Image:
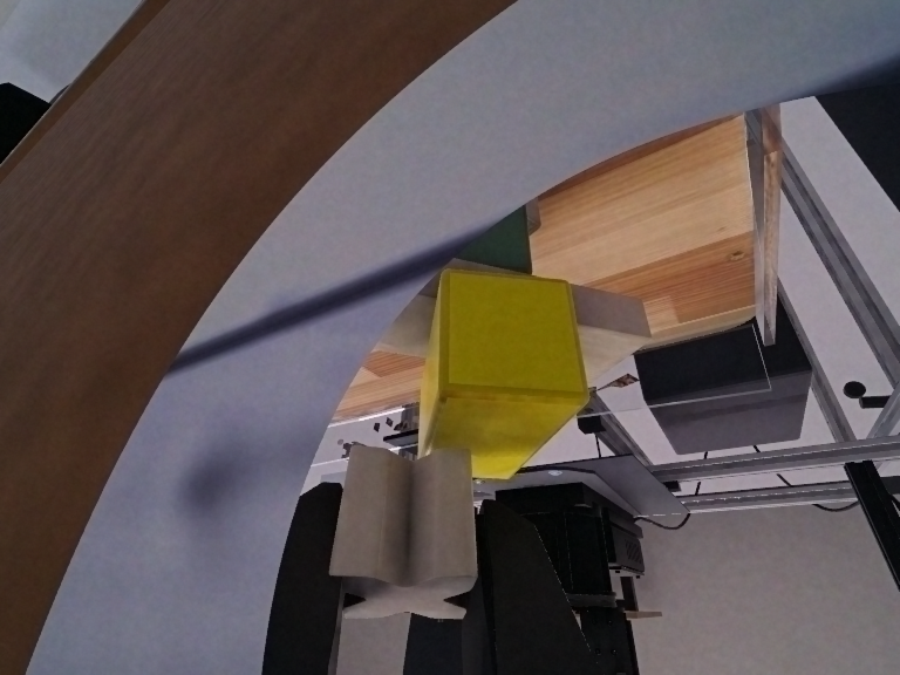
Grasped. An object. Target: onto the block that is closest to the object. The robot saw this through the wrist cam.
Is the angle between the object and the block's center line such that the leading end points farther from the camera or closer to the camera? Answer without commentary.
Farther
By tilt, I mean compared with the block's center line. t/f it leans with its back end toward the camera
true
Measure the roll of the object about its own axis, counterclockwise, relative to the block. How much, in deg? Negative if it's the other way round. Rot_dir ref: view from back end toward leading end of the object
4
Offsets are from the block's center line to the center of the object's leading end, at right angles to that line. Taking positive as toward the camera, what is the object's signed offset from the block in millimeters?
+3.5 mm
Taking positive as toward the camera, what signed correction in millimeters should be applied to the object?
-3.5 mm
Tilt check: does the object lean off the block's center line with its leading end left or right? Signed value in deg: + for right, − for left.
-1
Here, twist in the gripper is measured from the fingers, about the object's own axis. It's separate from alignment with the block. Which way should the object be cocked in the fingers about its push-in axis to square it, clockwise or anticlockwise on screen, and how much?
clockwise, 5°
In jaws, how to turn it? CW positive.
+5°
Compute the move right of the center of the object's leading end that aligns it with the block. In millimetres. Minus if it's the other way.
16.6
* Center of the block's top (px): (484, 447)
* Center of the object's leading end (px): (412, 476)
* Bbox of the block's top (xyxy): [416, 393, 593, 480]
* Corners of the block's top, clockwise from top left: (439, 393), (593, 402), (511, 480), (416, 476)
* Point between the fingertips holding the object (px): (410, 522)
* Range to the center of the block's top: 10.8 cm
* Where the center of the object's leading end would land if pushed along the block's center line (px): (413, 442)
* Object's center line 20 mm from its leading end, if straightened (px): (406, 579)
